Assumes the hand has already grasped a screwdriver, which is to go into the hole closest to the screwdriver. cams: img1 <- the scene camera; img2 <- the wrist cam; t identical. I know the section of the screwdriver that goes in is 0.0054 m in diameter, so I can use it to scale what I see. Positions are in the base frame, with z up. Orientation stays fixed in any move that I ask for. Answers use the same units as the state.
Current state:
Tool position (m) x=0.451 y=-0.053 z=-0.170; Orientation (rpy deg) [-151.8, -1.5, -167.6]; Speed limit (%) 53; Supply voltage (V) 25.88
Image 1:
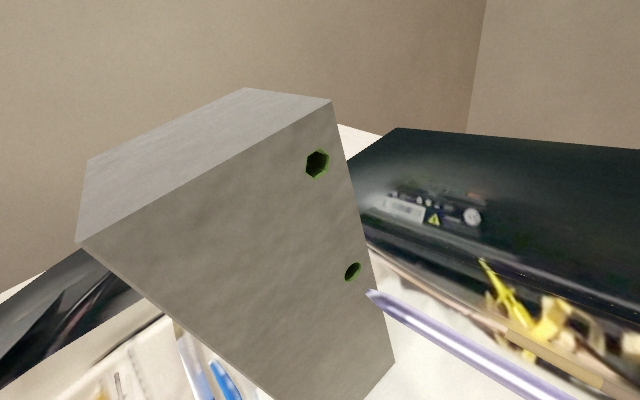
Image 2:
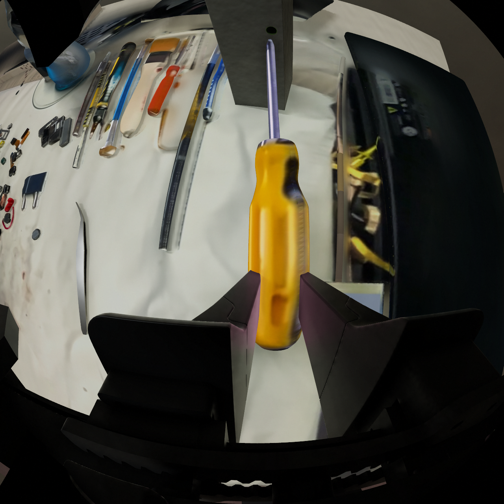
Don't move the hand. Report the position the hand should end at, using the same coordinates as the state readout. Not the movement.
x=0.451 y=-0.053 z=-0.170
